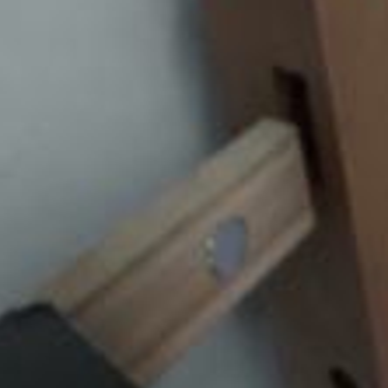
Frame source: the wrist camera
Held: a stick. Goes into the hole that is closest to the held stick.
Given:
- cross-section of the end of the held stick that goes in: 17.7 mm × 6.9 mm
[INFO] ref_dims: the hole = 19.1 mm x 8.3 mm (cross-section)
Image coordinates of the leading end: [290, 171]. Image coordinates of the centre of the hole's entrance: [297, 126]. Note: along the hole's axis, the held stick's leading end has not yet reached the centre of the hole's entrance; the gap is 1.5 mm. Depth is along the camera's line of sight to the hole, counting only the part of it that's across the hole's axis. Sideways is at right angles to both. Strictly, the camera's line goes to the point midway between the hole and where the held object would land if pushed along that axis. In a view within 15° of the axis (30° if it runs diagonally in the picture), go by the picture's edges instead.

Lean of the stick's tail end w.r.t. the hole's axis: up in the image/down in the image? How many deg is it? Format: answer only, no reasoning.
Down, 6°

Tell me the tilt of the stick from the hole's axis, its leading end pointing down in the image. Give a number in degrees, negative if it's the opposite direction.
-6

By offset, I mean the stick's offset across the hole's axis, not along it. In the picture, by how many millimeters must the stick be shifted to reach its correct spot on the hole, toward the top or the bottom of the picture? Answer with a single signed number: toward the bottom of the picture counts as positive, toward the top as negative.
-5 mm

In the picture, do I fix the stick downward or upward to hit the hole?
Fix it upward in the picture.

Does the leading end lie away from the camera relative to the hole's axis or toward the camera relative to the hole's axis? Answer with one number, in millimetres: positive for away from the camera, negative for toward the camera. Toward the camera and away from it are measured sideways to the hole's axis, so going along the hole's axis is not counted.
6

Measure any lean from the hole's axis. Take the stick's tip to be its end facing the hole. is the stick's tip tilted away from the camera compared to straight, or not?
yes
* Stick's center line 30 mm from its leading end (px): [146, 296]
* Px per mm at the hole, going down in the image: 6.7
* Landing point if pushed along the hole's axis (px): [297, 166]
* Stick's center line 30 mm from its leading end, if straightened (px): [122, 280]
